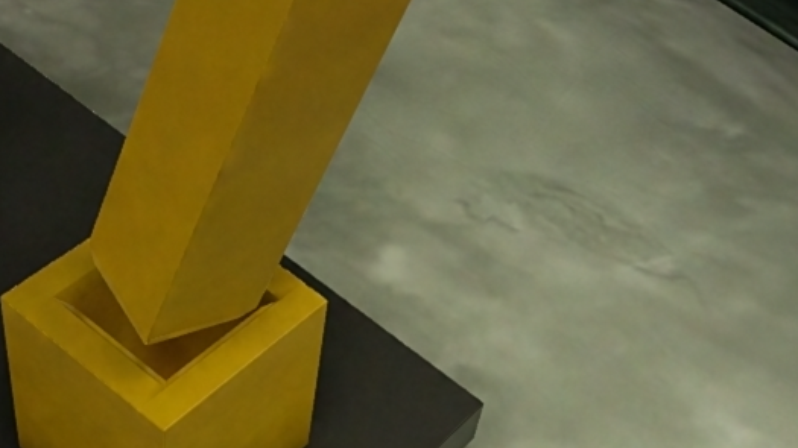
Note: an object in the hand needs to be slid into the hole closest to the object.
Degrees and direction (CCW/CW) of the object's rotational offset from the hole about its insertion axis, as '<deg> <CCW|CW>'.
14.6 CW

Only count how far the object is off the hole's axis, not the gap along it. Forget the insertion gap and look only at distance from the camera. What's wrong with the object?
Too close to the camera.

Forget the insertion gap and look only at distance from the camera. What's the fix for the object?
Move it away from the camera.

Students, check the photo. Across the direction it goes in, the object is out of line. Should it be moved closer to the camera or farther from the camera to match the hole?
Farther

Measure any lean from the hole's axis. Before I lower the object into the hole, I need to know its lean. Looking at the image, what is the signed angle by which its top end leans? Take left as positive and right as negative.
-14.5°

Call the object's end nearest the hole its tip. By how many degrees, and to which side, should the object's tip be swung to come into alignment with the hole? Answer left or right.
14.5 degrees, right
